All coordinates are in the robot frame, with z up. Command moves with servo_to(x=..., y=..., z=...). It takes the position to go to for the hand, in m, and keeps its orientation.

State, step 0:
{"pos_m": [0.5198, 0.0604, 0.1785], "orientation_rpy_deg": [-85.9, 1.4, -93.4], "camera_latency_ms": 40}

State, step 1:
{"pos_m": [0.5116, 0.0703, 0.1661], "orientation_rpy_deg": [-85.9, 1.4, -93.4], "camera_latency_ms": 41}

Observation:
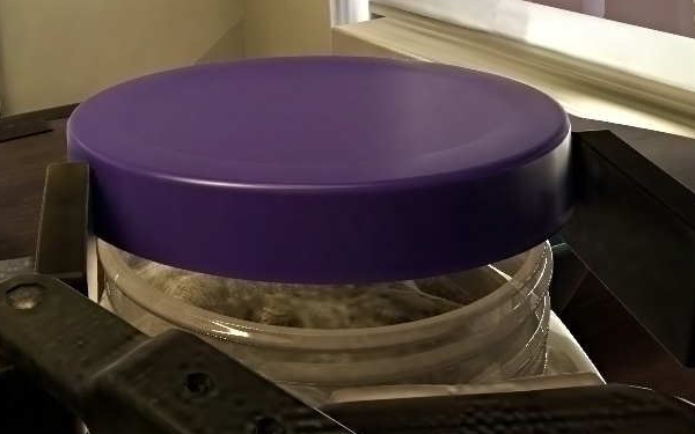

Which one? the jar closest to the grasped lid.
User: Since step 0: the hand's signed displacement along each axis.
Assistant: [-0.0082, 0.0099, -0.0124]
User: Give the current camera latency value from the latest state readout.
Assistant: 41 ms
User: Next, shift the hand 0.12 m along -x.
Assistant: servo_to(x=0.3916, y=0.0703, z=0.1661)
